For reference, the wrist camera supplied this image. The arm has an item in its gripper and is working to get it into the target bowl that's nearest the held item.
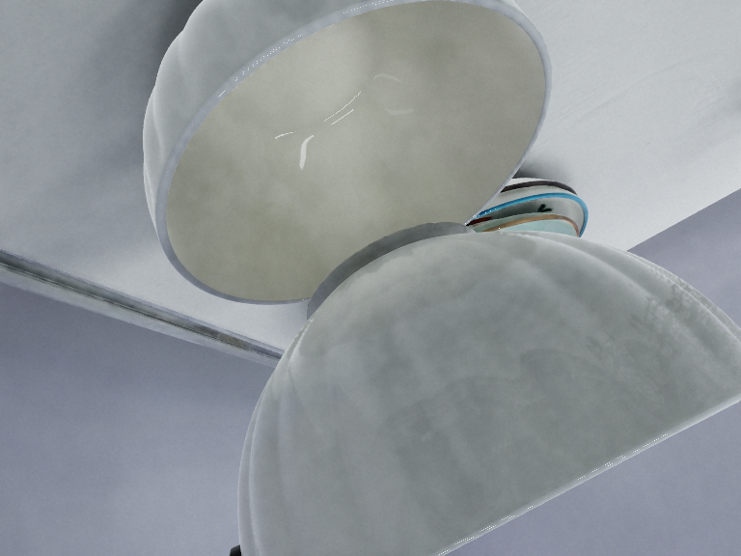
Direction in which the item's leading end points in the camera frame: [-0.39, -0.79, 0.48]
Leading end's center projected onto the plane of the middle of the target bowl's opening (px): (358, 215)
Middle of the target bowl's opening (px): (370, 191)
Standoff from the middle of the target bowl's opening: 26.7 mm
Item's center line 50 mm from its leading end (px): (481, 449)
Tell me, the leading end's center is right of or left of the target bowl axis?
Left
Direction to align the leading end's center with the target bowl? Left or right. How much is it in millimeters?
Right, 6.5 mm
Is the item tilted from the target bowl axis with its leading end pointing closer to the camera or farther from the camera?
Farther
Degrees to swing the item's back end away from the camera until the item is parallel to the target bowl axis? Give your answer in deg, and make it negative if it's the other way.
4
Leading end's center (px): (395, 285)
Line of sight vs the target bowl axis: 57 deg
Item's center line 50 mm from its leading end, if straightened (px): (481, 450)
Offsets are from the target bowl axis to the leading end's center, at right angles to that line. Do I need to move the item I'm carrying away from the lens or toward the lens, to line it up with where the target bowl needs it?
I need to move it toward the lens.
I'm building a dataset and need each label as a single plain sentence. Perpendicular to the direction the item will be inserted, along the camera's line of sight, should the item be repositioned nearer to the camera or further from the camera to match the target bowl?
It should be repositioned nearer to the camera.
